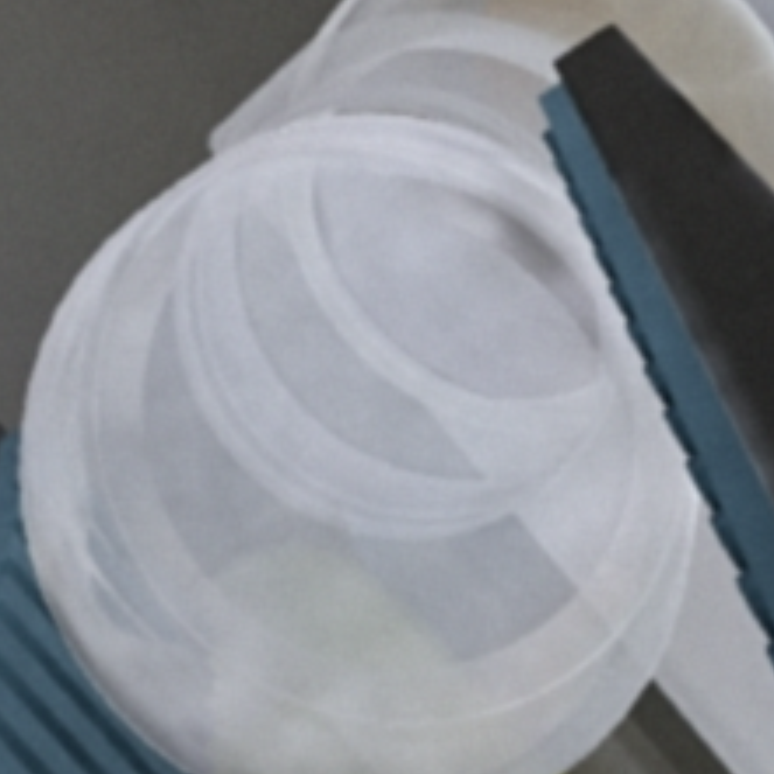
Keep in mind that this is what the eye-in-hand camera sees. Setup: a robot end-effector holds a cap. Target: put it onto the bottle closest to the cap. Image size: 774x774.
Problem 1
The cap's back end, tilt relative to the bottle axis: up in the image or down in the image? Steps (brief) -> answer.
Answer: Leading end at [378, 419]
20 mm back along its center line: [333, 492]
If it were straight, that would be at [284, 525]
The difference has a component of 39.3 px up in the image
At about 16.5 px/mm, that's 39.3 / 16.5 = 2.4 mm
Its back end leans asin(2.4 / 20) = 7° that way, so its leading end points down in the image
Answer: Up
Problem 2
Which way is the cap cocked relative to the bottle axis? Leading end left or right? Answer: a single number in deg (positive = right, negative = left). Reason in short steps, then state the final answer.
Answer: Leading end at [378, 419]
20 mm back along its center line: [333, 492]
If it were straight, that would be at [284, 525]
The difference has a component of 47.8 px right
At about 16.53 px/mm, that's 47.8 / 16.53 = 2.9 mm
Its back end leans asin(2.9 / 20) = 8° that way, so its leading end points left
Answer: -8
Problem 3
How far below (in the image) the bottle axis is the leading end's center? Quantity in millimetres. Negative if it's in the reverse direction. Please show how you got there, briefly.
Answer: Leading end at [378, 419], bottle at [386, 314]
Gap along the axis ≈ 10.0 mm
Pushed straight on, it lands at [416, 377]
Its miss has a component of 58.9 px down in the image
Scale that way ≈ 13.12 px/mm
Offset = 58.9 / 13.12 = 4.5 mm
Answer: 4.5
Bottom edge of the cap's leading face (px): [369, 728]
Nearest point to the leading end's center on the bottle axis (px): [347, 351]
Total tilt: 11 degrees
